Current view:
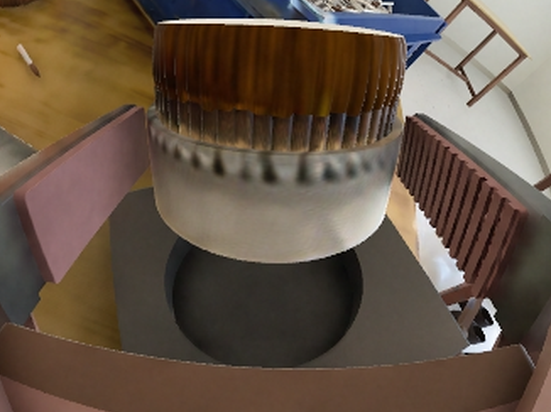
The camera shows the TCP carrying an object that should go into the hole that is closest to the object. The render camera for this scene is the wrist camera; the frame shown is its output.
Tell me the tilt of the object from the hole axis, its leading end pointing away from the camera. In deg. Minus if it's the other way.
-17

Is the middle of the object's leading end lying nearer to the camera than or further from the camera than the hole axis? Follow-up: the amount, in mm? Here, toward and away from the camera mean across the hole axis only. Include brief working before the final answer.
Leading end at (271, 186), hole at (264, 272)
Gap along the axis ≈ 38.3 mm
Pushed straight in, it lands at (266, 245)
Its miss has a component of 27.1 px further from the camera
Scale that way ≈ 1.97 px/mm
Offset = 27.1 / 1.97 = 13.8 mm
So: Further, 13.8 mm

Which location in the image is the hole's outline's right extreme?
(362, 277)

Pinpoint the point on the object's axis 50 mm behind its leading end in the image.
(279, 43)

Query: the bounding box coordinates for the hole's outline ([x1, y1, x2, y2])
[164, 197, 363, 370]

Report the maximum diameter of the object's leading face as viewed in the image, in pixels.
230 px

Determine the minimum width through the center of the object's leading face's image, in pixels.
120 px

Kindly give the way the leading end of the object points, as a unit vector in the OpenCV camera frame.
[-0.05, 0.88, 0.47]

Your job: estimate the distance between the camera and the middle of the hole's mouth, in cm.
14.4 cm

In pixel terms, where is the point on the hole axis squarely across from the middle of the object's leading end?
(268, 217)

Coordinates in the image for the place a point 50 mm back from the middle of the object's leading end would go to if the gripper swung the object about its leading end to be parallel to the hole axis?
(281, 56)
